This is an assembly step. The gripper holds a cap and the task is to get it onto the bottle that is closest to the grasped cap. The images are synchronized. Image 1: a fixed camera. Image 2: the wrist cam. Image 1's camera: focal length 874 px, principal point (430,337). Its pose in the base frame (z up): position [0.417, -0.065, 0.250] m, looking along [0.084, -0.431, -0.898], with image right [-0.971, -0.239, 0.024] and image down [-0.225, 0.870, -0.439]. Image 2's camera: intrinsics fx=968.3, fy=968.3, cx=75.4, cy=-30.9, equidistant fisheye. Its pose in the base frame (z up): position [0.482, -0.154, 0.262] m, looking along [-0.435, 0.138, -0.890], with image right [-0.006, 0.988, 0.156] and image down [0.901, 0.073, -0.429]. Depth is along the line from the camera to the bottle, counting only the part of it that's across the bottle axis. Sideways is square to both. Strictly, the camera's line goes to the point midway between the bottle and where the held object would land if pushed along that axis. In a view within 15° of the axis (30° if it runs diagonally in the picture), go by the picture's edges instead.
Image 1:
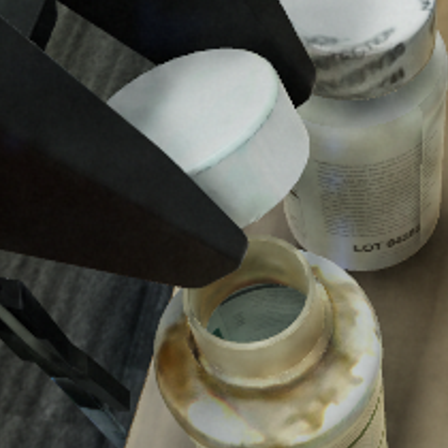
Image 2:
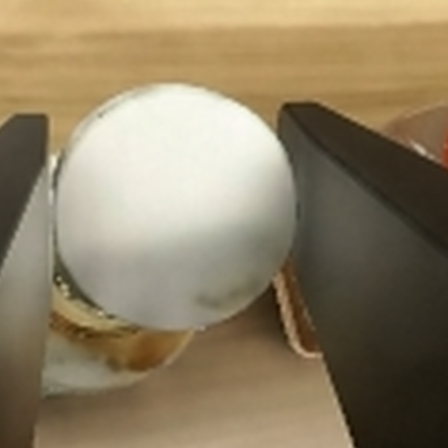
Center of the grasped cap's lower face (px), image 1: (214,175)
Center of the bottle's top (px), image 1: (248,288)
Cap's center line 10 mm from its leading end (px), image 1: (178,115)
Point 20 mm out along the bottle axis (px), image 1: (226,220)
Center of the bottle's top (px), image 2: (117,246)
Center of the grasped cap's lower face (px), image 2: (167,201)
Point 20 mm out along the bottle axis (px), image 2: (148,220)
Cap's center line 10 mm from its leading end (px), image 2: (175,212)
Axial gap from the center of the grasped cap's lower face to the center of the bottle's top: 30.4 mm
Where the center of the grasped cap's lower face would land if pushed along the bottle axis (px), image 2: (116,244)
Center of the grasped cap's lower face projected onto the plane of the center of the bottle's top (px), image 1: (251,288)
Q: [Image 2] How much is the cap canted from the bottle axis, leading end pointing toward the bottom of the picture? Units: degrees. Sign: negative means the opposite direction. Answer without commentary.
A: -18.7
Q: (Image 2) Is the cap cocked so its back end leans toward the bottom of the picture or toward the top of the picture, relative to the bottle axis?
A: Down
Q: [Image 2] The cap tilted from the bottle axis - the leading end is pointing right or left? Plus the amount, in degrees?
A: 8.6° right
